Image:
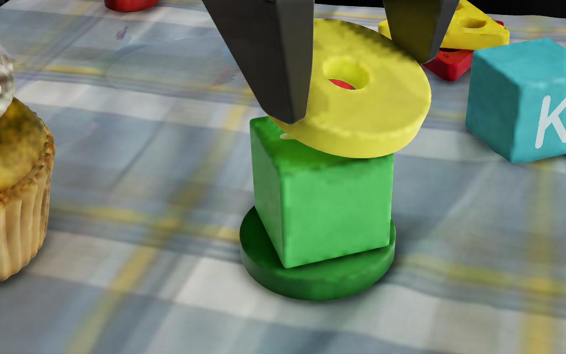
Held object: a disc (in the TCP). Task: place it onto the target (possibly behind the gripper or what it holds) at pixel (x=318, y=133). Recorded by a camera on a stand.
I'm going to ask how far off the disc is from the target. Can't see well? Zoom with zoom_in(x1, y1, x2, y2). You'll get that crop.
zoom_in(150, 0, 470, 320)
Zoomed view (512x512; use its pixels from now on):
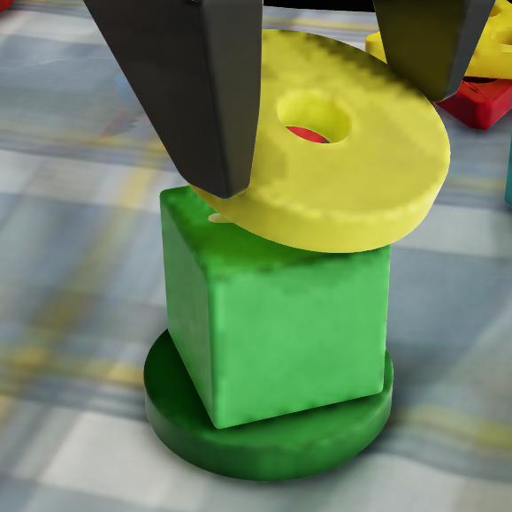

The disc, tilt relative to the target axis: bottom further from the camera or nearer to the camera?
further

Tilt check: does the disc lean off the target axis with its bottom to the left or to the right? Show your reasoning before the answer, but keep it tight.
Bottom at (301, 153)
10 mm back along its center line: (319, 105)
If it were straight, that would be at (302, 95)
The difference has a component of 17.1 px to the right
At about 6.52 px/mm, that's 17.1 / 6.52 = 2.6 mm
Its top leans asin(2.6 / 10) = 15° that way, so its bottom points to the left
So: left

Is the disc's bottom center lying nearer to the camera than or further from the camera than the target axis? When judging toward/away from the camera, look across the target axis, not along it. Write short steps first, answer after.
Bottom at (301, 153), target at (270, 214)
Gap along the axis ≈ 9.9 mm
Pushed straight on, it lands at (301, 207)
Its miss has a component of 6.6 px further from the camera
Scale that way ≈ 3.06 px/mm
Offset = 6.6 / 3.06 = 2.2 mm
So: further

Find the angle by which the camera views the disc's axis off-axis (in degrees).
51

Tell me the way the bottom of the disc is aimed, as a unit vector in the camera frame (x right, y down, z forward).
[-0.22, 0.66, 0.72]

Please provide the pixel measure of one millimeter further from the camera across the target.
3.1

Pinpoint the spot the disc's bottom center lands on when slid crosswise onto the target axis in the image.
(269, 159)

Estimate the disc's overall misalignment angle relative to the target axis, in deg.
20
